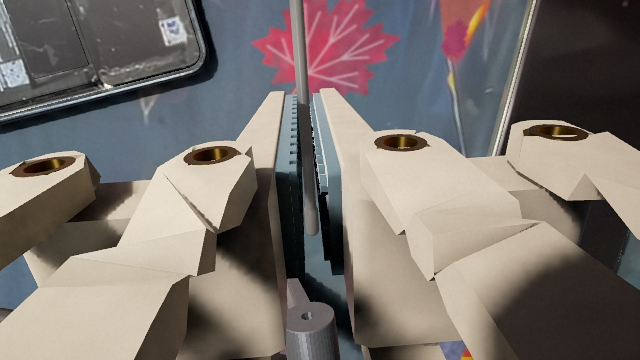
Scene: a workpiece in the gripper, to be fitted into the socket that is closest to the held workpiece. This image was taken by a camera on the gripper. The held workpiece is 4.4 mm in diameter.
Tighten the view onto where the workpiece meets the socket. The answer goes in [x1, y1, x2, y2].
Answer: [190, 90, 460, 360]
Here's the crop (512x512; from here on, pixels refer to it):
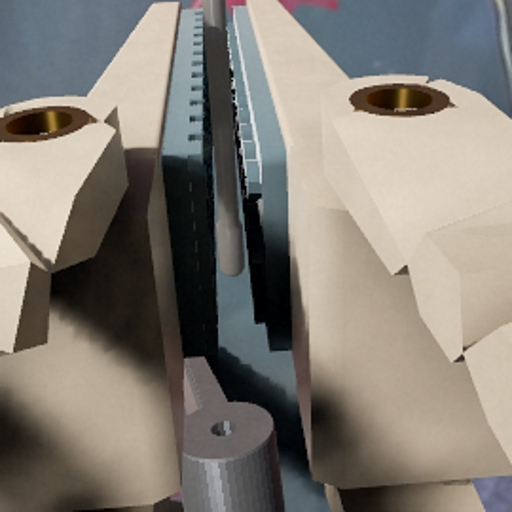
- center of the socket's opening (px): (223, 428)
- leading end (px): (232, 270)
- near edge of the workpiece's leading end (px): (234, 278)
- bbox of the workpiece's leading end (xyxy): [220, 263, 245, 278]
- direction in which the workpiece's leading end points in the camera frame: [0.05, 0.89, 0.45]
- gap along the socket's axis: 35 mm
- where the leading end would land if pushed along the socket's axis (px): (257, 455)
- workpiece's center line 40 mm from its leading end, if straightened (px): (201, 33)
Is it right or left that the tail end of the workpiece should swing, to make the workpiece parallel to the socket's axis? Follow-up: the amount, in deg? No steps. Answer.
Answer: left, 3°
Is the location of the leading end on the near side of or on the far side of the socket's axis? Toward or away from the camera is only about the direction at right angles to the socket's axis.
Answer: near side
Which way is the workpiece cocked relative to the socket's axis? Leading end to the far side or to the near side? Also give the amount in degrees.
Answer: far side, 16°
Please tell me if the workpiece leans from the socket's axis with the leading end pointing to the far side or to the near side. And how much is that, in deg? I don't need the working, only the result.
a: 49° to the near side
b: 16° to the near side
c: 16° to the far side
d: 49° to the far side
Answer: c
